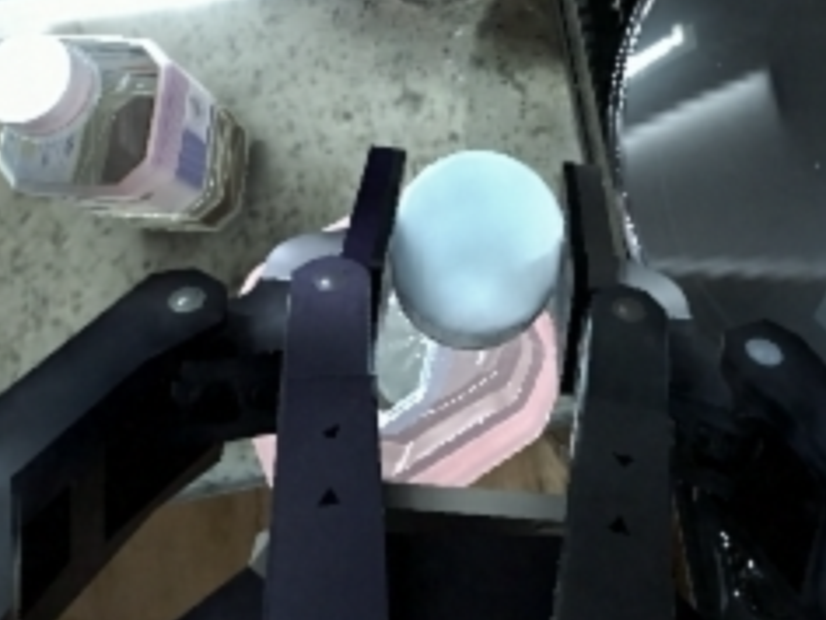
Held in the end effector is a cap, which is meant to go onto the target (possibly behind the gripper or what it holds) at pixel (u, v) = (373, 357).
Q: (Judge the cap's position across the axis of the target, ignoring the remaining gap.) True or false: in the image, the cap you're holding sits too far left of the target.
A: False

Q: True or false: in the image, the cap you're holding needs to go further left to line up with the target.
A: True

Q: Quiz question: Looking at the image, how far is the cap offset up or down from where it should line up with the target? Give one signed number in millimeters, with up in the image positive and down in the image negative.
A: +18 mm

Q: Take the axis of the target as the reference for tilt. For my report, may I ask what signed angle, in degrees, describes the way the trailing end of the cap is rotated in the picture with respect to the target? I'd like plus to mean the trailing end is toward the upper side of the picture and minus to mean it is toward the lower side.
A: +4°
